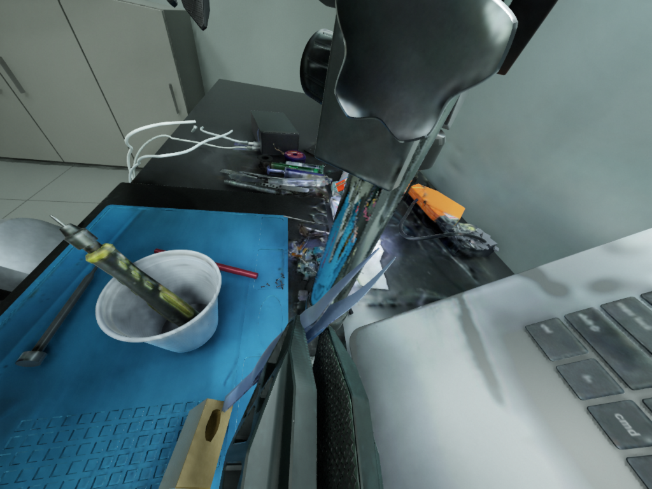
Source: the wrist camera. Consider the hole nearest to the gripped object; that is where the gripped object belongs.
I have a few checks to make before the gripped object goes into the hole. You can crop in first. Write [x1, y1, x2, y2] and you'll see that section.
[130, 350, 260, 480]
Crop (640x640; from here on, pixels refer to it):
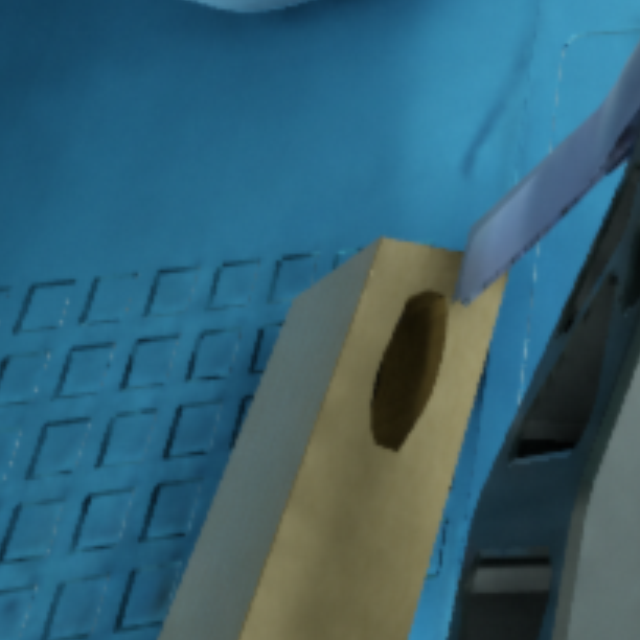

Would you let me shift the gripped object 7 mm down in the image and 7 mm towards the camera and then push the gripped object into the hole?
Not yet. Tilt the gripped object's rear end 5 degrees down in the image, pivoting on its leading end. Then make that move, and guide it straight in.
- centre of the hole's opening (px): [410, 366]
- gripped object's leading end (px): [466, 265]
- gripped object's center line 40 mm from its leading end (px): [607, 137]
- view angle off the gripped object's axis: 23 degrees
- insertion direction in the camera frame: [-0.61, 0.60, 0.51]
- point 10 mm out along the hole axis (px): [441, 351]
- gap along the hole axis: 2 mm
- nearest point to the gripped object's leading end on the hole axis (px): [415, 364]
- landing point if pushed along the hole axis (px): [461, 268]
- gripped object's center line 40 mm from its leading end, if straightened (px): [608, 180]
